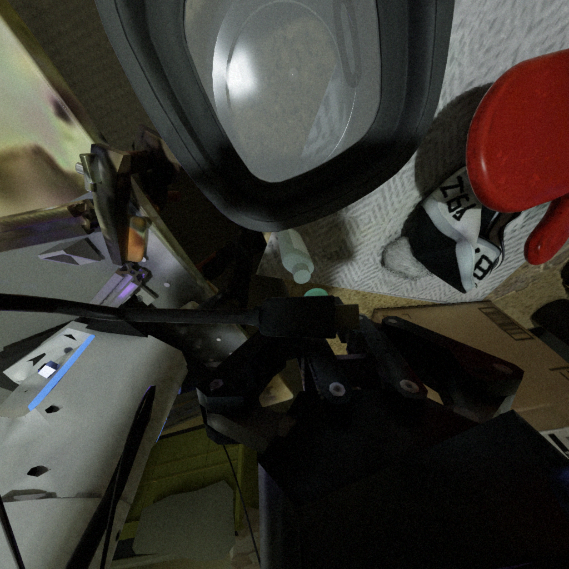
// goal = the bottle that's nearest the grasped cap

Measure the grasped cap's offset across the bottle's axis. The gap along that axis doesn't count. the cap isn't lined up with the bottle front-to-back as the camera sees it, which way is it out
back, away from the camera
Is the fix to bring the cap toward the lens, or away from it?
Toward the lens, 2 mm.
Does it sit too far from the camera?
Yes.
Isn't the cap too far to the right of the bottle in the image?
Yes
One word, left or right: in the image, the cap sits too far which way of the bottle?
right
